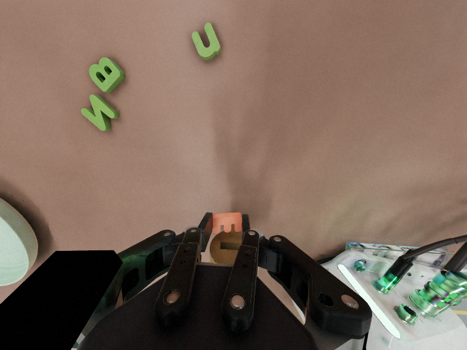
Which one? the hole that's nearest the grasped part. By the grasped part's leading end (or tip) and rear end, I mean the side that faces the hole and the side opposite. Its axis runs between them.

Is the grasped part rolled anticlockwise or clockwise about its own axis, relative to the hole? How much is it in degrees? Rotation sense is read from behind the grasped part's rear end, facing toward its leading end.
anticlockwise, 11°
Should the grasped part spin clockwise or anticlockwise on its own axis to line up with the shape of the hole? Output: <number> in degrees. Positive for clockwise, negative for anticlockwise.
11
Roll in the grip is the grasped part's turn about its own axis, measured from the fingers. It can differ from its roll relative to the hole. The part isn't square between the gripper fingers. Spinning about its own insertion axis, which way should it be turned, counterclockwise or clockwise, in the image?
clockwise
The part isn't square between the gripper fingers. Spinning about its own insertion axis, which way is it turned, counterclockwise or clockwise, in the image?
counterclockwise
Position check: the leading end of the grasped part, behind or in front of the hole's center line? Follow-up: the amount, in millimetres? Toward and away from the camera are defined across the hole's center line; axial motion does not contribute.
behind, 8.8 mm
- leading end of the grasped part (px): (227, 230)
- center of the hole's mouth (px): (235, 246)
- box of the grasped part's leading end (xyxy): [213, 227, 241, 234]
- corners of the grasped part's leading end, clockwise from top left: (213, 229), (239, 227), (241, 232), (213, 234)
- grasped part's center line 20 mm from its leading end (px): (227, 215)
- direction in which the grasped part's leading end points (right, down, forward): [-0.05, 0.94, 0.34]
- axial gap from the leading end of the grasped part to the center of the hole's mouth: 12.6 mm
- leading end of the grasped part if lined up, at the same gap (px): (236, 237)
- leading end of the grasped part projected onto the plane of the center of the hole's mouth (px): (226, 239)
